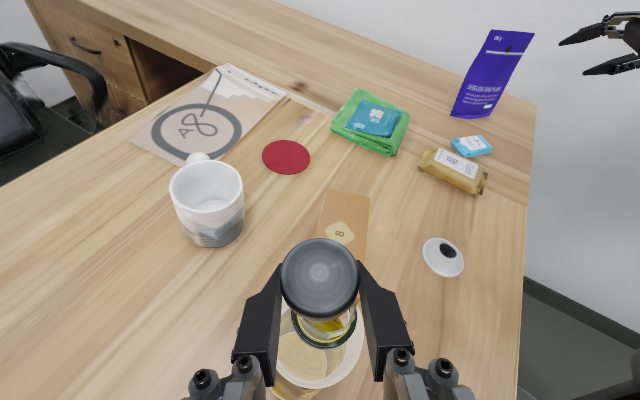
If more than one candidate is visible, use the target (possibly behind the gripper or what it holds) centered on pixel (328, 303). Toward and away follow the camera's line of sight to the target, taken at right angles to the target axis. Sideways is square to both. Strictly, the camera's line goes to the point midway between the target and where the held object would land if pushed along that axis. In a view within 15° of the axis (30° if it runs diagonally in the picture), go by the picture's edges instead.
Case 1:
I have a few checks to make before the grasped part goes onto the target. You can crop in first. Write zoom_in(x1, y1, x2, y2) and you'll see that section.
zoom_in(240, 220, 400, 380)
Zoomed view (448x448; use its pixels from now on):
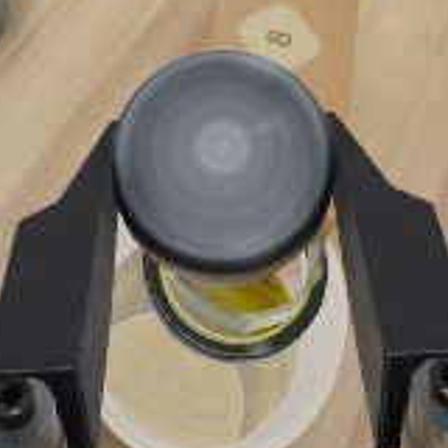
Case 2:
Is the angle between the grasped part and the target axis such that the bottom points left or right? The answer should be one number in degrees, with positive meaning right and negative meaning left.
+7
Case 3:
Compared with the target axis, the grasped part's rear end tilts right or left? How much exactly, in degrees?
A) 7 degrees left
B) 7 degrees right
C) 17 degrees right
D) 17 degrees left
A
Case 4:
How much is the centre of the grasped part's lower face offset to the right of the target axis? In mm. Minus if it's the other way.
-10
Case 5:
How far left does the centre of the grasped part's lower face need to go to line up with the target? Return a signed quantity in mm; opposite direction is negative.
-10
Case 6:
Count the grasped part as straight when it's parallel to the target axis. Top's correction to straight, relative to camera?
10° away from the camera.
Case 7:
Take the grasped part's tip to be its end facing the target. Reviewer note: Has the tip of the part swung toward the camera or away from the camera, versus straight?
The tip has swung 10° away from the camera.
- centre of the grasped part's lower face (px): (223, 170)
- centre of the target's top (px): (247, 232)
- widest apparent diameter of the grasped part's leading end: 219 px
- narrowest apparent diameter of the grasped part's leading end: 216 px
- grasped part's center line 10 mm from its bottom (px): (222, 153)
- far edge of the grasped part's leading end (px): (266, 77)
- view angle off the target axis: 22 degrees
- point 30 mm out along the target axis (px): (276, 177)
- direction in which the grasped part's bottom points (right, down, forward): [0.02, 0.53, 0.85]
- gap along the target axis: 27 mm
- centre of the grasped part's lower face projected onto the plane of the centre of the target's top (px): (203, 221)
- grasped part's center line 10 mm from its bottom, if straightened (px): (232, 147)
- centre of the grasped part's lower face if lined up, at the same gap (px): (273, 183)
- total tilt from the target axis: 12 degrees
